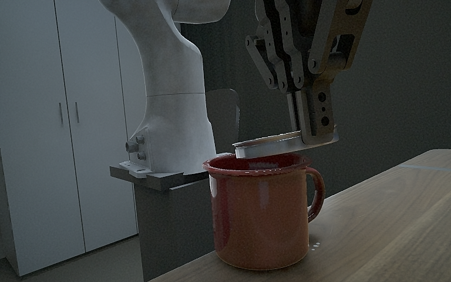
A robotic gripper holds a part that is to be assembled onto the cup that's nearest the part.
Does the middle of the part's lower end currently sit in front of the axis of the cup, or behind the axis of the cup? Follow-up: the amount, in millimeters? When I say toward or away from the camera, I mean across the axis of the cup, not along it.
Can't tell exactly from this view: somewhere between 18.0 mm in front and 2.0 mm behind. I'd look again from closer, or from another side.
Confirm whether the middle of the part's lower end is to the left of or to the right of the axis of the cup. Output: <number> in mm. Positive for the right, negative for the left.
+25.9
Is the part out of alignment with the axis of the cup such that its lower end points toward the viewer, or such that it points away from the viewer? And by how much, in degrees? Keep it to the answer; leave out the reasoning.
6° toward
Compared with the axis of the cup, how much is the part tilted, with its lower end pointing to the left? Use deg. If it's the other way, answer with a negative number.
-8
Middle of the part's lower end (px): (286, 149)
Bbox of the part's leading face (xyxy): [236, 139, 339, 159]
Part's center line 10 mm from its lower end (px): (284, 137)
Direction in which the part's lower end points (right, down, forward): [0.19, 0.98, -0.01]
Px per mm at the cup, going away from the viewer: 0.2
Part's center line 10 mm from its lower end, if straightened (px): (285, 137)
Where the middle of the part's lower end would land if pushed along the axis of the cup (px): (286, 159)
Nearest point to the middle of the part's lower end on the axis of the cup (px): (255, 150)
